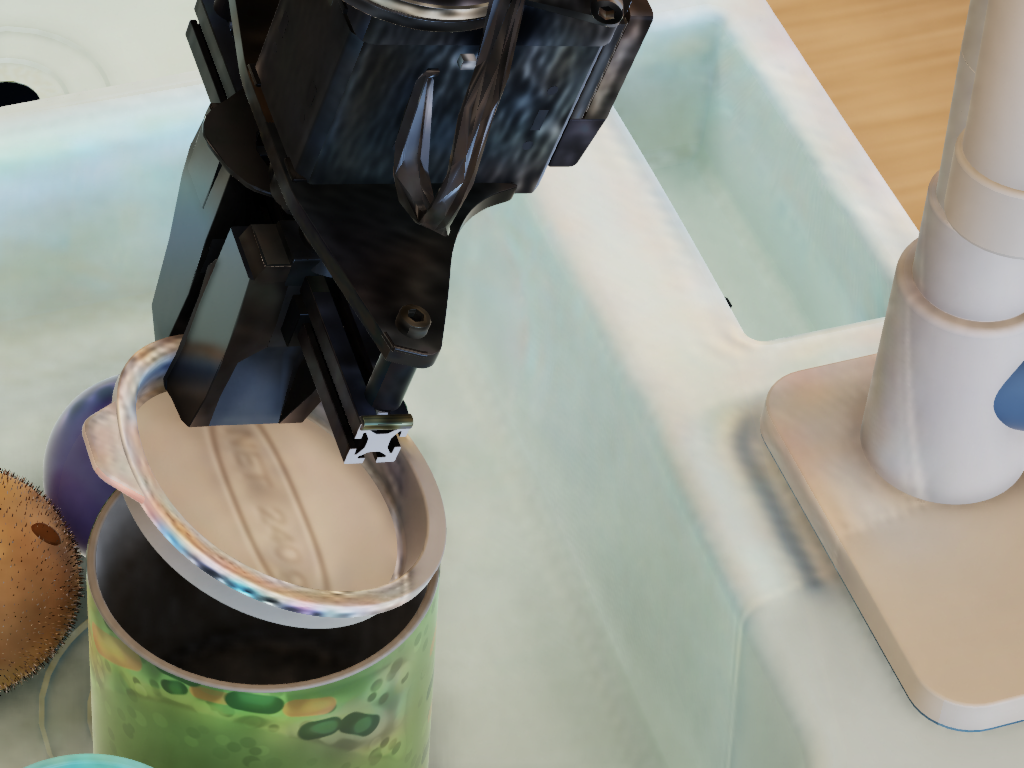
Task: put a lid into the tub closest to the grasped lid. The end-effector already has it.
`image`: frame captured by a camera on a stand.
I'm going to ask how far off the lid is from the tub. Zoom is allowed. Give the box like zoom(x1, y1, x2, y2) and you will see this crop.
zoom(0, 170, 580, 750)
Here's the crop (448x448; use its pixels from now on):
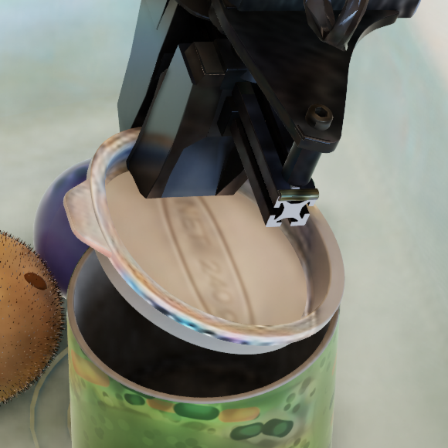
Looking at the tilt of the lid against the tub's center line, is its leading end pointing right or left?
Left
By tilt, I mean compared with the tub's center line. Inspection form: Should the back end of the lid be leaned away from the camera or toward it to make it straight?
The back end should be leaned 4.4° toward the camera.
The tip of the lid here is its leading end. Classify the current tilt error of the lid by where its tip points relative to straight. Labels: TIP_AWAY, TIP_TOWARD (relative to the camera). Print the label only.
TIP_TOWARD
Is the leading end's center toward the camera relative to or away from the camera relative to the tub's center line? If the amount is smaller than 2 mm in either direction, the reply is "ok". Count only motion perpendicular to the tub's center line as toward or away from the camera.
ok
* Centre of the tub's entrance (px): [203, 299]
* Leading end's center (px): [199, 258]
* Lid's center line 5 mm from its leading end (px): [208, 243]
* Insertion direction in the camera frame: [-0.06, 0.70, 0.71]
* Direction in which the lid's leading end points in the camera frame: [-0.45, 0.69, 0.57]
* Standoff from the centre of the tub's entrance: 13.6 mm
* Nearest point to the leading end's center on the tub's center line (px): [204, 258]
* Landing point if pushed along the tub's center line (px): [198, 298]
